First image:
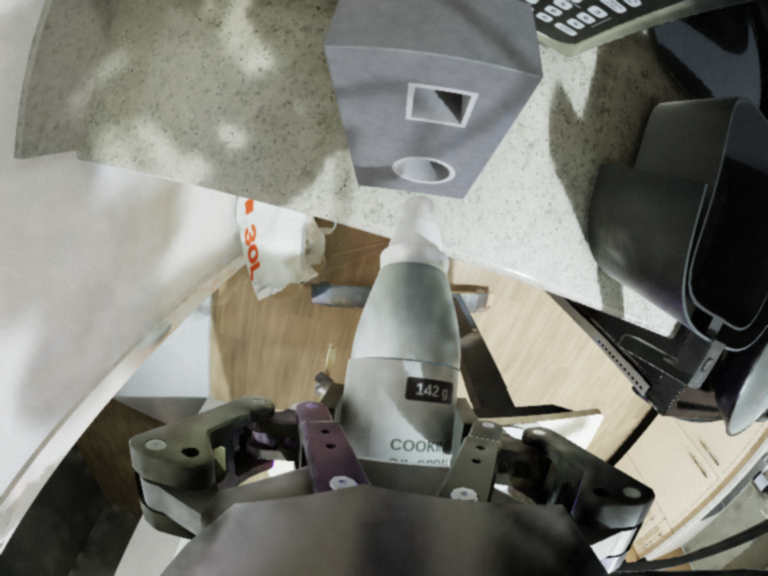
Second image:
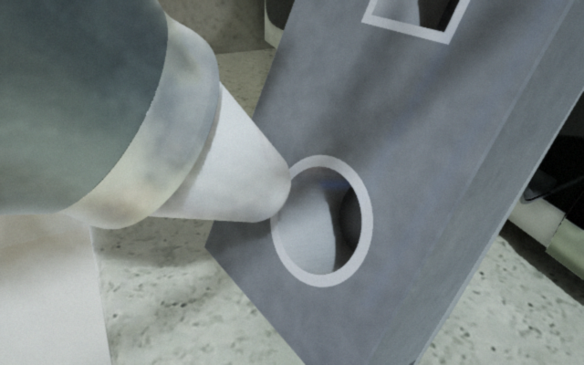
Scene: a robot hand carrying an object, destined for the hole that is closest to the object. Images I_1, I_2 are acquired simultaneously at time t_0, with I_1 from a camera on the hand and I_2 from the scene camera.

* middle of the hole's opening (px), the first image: (423,171)
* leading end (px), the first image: (419,202)
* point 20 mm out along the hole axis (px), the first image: (420,200)
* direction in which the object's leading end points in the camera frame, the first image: [0.12, -0.93, 0.35]
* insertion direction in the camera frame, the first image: [0.13, -0.99, 0.06]
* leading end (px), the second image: (266,190)
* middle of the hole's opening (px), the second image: (315,220)
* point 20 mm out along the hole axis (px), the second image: (268,221)
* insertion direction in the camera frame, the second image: [0.68, 0.06, 0.73]
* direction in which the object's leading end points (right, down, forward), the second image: [0.53, 0.31, 0.79]
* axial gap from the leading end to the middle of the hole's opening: 24.5 mm
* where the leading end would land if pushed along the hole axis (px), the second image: (325,193)
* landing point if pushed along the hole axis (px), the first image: (423,165)
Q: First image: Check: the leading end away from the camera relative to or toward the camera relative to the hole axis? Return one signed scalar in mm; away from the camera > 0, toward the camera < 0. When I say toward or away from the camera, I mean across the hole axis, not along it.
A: -8.9
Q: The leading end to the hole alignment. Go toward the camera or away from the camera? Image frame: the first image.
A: away
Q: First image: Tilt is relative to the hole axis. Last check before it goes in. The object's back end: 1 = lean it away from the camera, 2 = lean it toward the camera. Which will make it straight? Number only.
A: 1
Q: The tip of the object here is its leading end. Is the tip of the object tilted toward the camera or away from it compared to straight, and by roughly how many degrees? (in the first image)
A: Away from the camera, 17°
